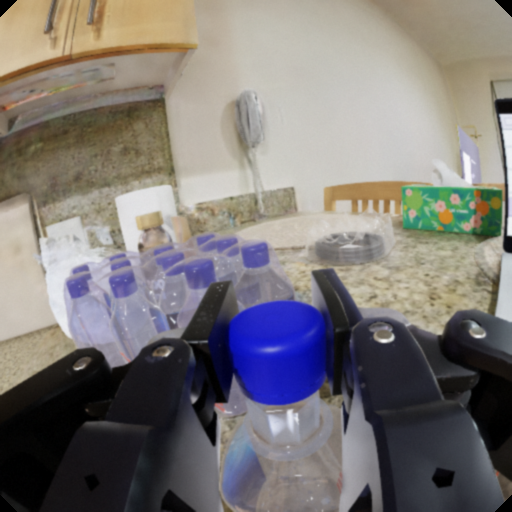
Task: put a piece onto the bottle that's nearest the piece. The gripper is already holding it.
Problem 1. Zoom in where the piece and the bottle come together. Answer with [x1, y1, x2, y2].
[200, 280, 390, 470]
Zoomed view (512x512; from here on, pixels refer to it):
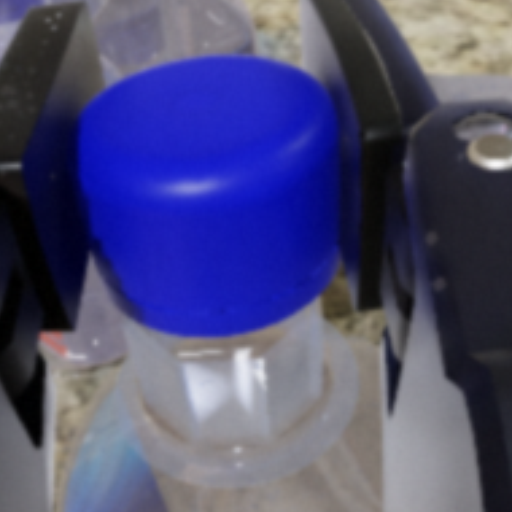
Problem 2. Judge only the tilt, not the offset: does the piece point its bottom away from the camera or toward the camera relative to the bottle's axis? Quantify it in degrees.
Toward, 3°
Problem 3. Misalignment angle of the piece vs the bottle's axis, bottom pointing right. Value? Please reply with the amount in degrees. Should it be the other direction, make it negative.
1
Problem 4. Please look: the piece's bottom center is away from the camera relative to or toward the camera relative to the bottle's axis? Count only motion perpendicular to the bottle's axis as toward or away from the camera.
Away
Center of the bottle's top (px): [221, 294]
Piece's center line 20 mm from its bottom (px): [197, 106]
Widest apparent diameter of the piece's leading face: 247 px
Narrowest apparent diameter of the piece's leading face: 158 px
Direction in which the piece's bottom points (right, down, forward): [0.16, 0.96, 0.22]
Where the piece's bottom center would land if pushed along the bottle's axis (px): [222, 264]
